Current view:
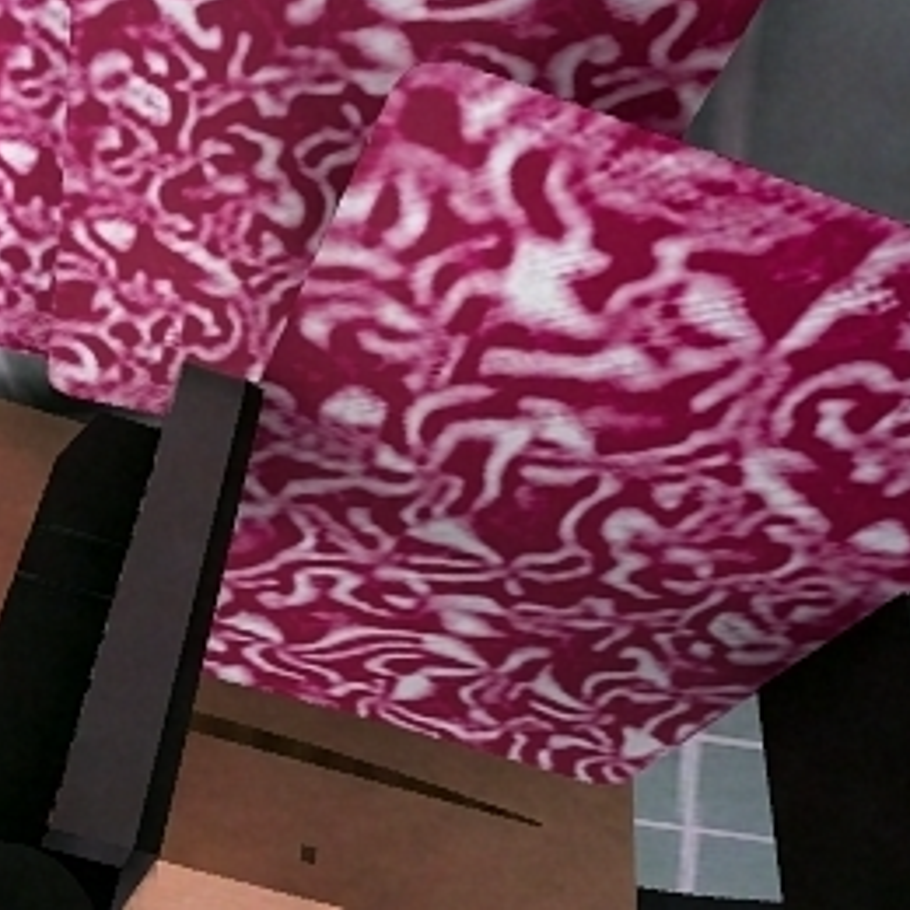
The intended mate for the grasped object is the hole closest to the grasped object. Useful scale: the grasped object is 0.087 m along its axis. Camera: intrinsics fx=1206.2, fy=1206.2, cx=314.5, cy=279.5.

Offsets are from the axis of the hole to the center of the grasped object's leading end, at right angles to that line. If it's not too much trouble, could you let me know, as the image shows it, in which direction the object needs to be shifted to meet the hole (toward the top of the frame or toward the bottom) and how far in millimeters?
Toward the top of the frame, 1.6 mm
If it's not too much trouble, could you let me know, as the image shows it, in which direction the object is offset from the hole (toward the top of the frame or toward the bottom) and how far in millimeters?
Toward the bottom of the frame, 1.6 mm
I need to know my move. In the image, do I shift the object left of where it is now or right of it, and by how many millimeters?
Left of it, 1.4 mm
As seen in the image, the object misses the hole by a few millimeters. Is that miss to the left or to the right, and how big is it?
To the right, 1.4 mm
